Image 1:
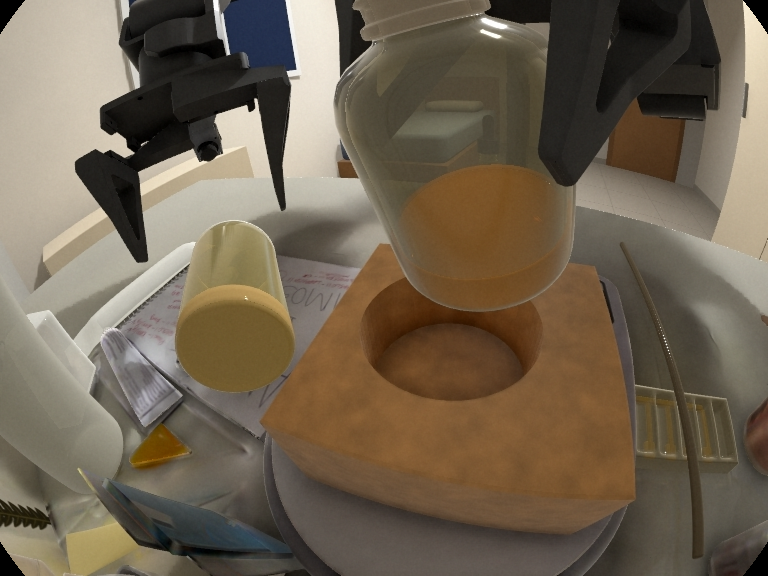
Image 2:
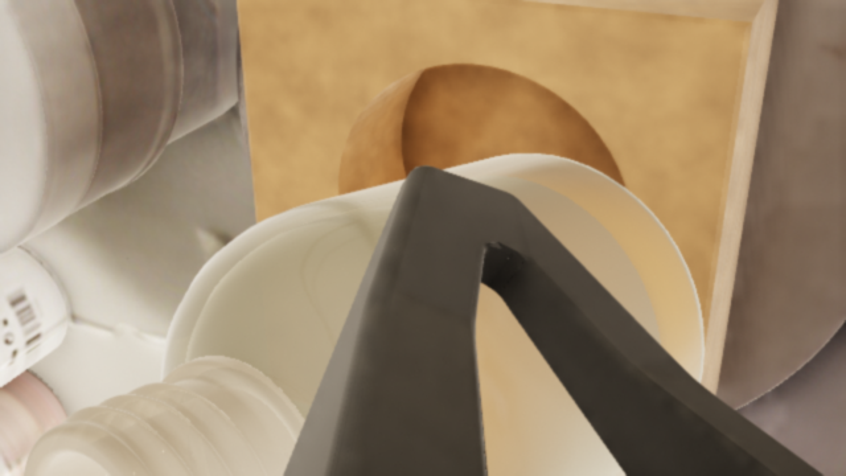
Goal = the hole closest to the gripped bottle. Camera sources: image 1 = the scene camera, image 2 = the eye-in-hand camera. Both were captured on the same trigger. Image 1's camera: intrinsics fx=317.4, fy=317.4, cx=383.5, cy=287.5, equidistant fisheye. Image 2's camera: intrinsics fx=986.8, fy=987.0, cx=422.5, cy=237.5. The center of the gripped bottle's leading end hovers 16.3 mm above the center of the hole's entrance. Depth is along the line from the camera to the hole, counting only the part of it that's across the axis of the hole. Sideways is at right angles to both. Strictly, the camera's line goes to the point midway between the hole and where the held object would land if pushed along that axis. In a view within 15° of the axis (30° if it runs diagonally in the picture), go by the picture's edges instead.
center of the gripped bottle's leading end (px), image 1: (485, 244)
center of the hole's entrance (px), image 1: (452, 321)
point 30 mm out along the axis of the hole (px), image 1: (453, 232)
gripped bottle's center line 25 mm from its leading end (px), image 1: (472, 177)
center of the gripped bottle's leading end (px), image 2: (550, 317)
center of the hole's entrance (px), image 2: (476, 216)
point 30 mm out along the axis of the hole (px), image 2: (407, 293)
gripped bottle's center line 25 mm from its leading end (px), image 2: (461, 363)
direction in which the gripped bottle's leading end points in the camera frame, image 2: [0.61, -0.20, 0.77]
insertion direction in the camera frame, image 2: [0.40, -0.41, 0.82]
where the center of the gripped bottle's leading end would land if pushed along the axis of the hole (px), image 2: (578, 273)
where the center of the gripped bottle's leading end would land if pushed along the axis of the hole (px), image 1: (482, 286)
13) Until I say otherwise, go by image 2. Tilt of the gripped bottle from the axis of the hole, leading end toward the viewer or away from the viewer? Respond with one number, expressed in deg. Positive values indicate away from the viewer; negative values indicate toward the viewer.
+1
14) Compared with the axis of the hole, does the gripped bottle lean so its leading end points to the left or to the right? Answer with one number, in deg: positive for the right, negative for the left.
+17
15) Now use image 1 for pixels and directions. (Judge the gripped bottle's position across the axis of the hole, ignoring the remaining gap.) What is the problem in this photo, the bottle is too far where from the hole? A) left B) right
B
